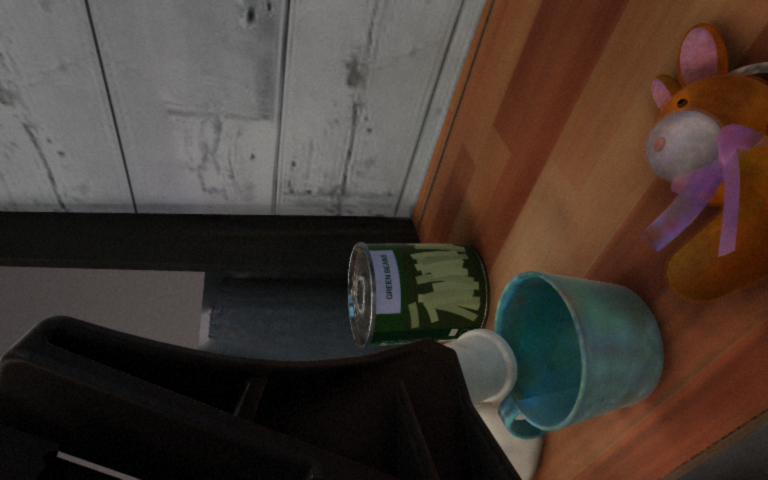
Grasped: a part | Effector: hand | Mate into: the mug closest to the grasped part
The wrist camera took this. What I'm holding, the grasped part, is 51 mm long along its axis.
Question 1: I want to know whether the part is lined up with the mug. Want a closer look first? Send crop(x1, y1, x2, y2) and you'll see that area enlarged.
crop(370, 220, 630, 480)
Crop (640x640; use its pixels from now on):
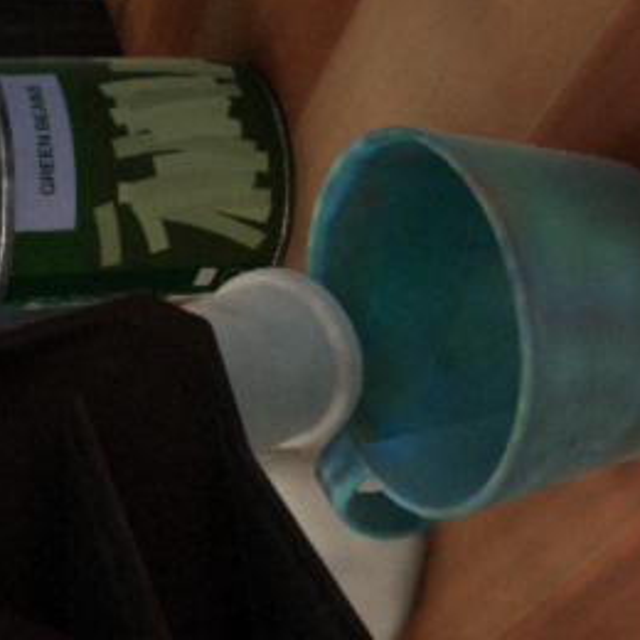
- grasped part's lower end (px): (285, 353)
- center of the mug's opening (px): (398, 316)
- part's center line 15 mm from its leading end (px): (236, 372)
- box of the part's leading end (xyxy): [212, 266, 365, 442]
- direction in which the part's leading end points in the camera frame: [0.68, -0.01, 0.74]
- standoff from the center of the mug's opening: 7.9 mm
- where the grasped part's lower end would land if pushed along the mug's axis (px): (326, 350)
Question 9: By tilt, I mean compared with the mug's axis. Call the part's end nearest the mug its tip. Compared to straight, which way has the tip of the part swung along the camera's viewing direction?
Away from the camera
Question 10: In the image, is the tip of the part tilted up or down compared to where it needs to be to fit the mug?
up
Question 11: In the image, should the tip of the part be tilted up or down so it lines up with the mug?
down
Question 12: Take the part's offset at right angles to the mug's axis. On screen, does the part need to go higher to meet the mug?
Yes
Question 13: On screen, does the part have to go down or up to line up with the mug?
Up
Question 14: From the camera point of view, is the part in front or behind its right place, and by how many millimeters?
Behind, 23.6 mm
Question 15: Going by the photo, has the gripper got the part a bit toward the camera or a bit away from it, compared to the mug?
A bit away from the camera, 23.6 mm.
